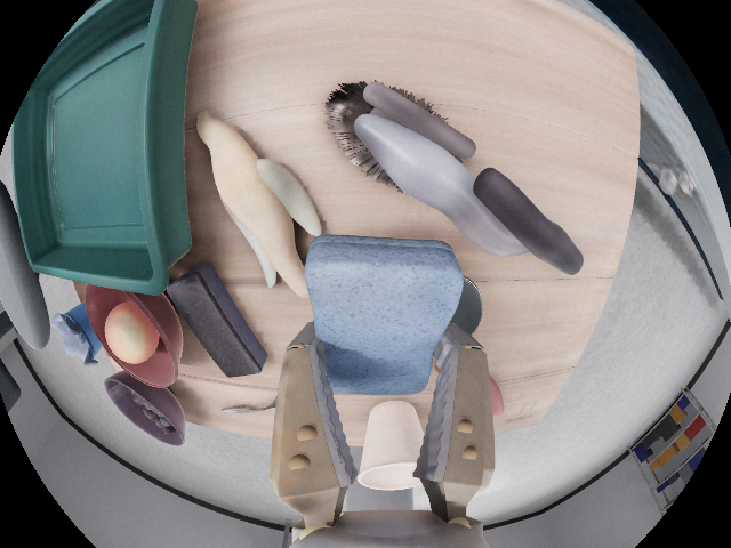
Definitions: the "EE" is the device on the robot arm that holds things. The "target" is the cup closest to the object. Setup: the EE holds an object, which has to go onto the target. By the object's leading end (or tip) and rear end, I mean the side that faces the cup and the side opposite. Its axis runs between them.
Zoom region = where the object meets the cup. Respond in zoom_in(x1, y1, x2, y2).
zoom_in(210, 140, 540, 470)
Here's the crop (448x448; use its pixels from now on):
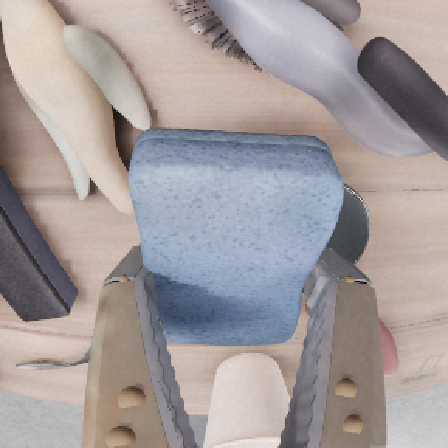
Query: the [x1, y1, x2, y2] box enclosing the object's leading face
[129, 126, 338, 313]
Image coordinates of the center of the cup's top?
(305, 242)
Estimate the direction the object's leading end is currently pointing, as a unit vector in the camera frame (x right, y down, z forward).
[0.01, -0.65, 0.76]
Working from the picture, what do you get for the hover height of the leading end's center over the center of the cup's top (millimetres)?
16
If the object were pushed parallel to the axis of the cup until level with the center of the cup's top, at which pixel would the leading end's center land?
(228, 224)
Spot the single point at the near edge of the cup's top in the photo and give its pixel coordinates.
(294, 179)
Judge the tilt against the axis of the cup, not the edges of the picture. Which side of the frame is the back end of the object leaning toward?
Left
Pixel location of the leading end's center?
(230, 246)
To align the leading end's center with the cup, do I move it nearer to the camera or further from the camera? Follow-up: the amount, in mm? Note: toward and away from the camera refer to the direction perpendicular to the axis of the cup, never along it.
19 mm further
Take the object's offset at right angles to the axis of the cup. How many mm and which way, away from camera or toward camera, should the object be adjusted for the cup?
19 mm away from the camera.
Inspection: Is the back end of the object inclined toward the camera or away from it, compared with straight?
The back end is inclined 14° away from the camera.
